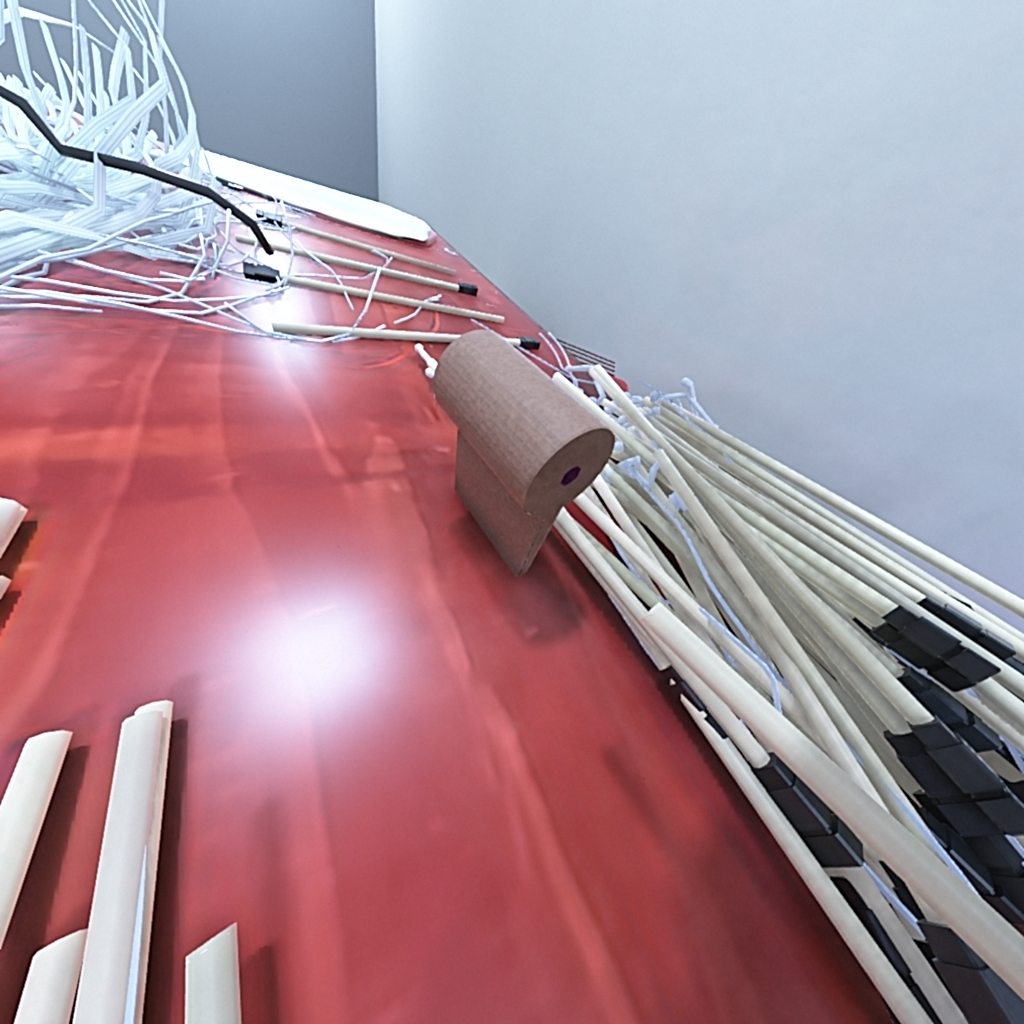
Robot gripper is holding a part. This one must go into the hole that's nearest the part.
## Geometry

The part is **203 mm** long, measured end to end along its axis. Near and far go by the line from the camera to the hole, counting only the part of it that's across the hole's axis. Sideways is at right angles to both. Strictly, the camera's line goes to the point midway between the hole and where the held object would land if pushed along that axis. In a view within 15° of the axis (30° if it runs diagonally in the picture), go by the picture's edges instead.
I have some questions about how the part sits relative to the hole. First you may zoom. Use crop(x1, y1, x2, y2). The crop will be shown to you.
crop(380, 420, 760, 800)
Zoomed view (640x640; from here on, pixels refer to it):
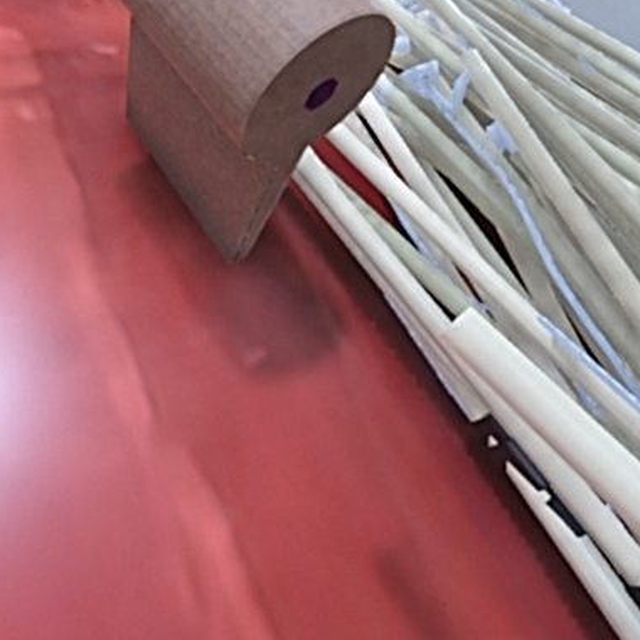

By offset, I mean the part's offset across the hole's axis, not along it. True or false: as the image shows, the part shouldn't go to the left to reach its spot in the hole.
True

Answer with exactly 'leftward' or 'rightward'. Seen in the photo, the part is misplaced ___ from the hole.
leftward

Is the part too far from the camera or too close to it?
Too close to the camera, by 7.2 mm.

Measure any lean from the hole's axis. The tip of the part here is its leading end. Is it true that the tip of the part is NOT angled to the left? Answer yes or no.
no

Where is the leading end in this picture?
(455, 322)

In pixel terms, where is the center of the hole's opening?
(321, 94)

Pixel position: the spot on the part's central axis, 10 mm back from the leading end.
(535, 398)

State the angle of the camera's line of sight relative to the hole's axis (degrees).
65.7

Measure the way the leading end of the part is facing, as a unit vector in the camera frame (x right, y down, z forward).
[-0.59, -0.62, 0.52]

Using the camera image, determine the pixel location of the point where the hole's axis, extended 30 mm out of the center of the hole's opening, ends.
(472, 249)

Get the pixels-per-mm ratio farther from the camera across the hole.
2.7

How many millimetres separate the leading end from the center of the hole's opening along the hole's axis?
35.1 mm

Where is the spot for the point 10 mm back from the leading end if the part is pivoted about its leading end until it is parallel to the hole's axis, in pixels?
(527, 403)

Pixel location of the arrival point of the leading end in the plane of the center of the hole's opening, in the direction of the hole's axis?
(270, 113)

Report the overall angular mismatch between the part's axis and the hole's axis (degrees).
7.0
